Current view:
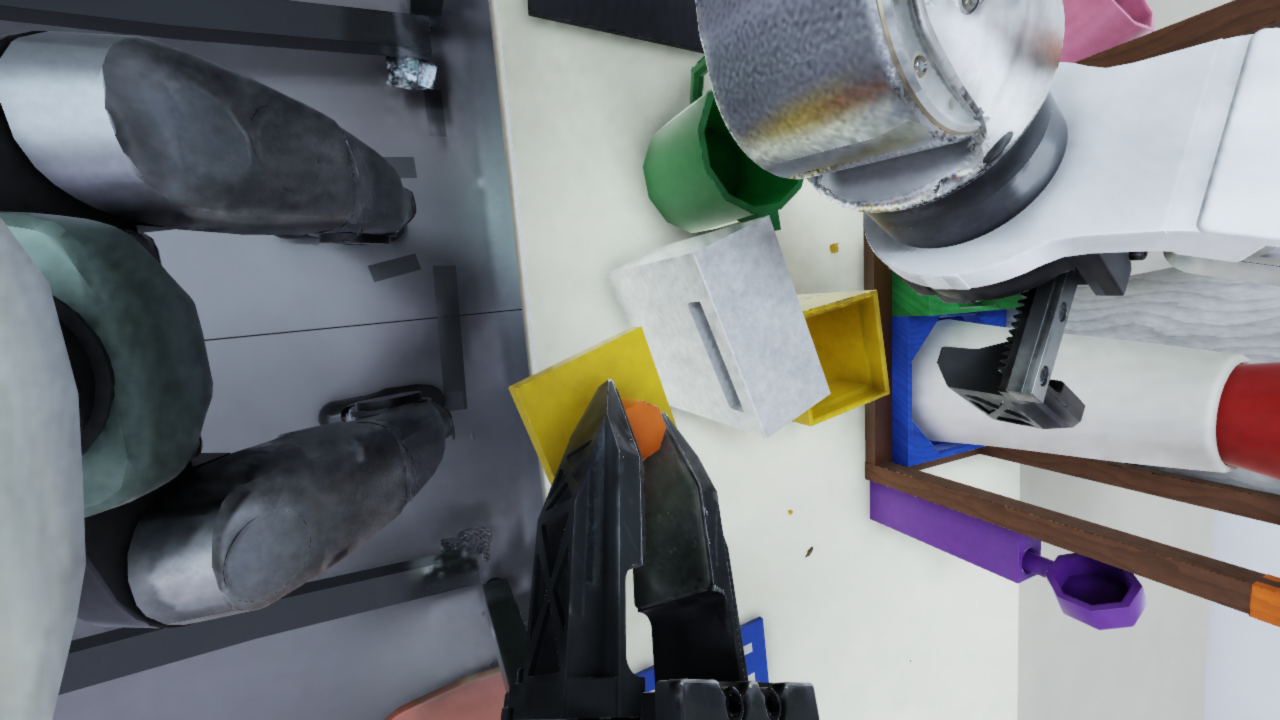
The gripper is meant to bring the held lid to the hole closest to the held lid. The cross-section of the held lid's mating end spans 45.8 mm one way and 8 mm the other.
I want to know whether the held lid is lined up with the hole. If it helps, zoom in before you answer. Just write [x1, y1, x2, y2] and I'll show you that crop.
[510, 230, 850, 570]
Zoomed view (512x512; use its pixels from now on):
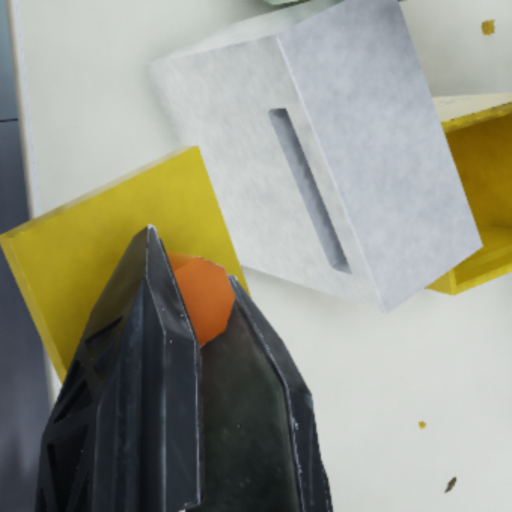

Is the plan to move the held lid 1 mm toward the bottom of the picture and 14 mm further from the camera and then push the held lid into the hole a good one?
Not yet. Tilt the held lid's tail end 11 deg further from the camera, pivoting on its leading end. Then make that move, and push it straight in.

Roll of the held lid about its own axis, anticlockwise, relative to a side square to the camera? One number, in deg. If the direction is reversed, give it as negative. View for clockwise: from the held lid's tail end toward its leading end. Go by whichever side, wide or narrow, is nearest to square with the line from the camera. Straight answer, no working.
-21
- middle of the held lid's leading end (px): (221, 240)
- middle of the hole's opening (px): (309, 192)
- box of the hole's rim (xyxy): [265, 108, 353, 275]
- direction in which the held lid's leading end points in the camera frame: [0.76, -0.41, 0.50]
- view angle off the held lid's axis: 60 deg
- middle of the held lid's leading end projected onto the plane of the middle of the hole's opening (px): (330, 174)
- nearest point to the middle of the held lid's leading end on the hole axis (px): (207, 254)
